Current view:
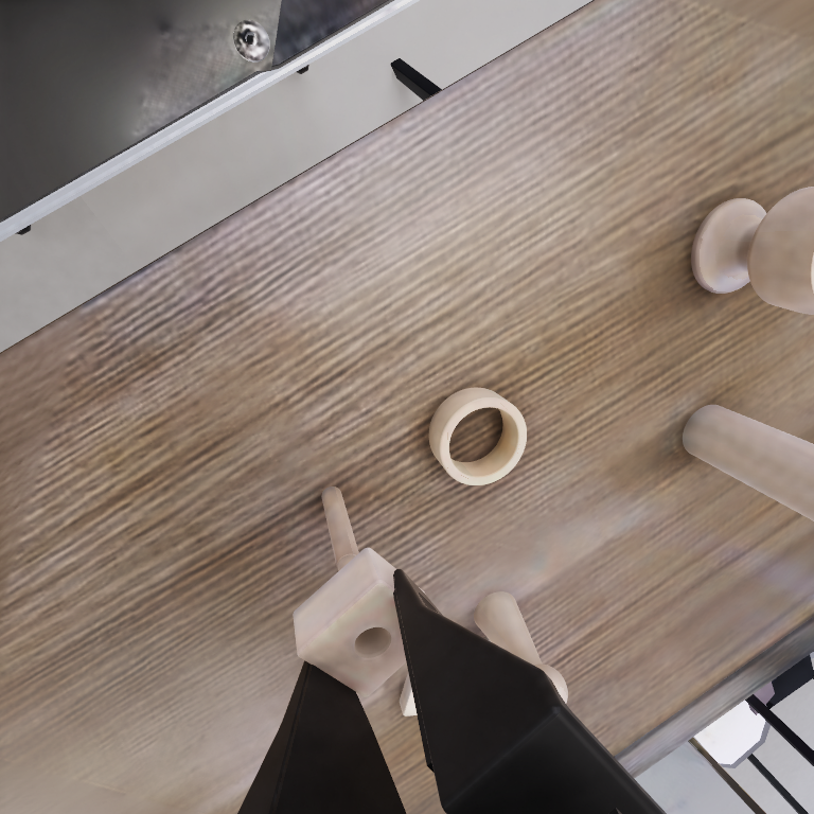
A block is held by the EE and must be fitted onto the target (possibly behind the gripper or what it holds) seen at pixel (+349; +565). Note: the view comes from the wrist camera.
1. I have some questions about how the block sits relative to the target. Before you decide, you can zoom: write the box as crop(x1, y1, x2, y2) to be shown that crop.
crop(260, 480, 480, 700)
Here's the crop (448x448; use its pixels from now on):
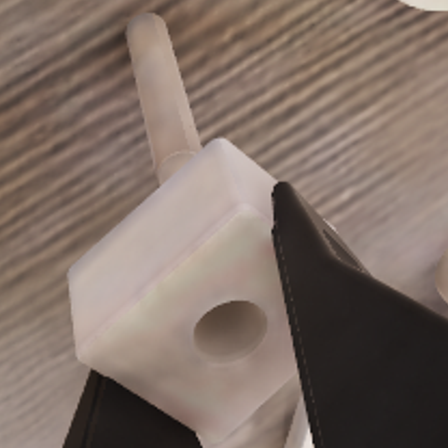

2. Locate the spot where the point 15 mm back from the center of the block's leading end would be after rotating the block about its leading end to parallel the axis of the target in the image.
(226, 327)

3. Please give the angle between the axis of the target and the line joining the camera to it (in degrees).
38°

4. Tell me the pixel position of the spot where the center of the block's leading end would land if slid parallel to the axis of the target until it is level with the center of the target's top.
(181, 157)

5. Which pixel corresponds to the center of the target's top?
(182, 174)

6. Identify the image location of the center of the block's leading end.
(206, 251)

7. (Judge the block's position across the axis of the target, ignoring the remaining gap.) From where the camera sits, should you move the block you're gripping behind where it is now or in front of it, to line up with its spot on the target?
Behind

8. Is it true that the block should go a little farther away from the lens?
Yes

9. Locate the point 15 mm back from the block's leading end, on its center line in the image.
(228, 328)

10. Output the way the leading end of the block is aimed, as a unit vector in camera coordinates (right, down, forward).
[-0.29, -0.33, 0.90]

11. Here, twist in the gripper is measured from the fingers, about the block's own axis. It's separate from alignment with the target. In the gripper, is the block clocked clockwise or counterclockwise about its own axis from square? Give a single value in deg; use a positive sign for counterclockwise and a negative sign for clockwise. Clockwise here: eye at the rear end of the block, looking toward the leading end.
1

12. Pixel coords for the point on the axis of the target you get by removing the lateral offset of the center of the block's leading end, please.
(206, 269)
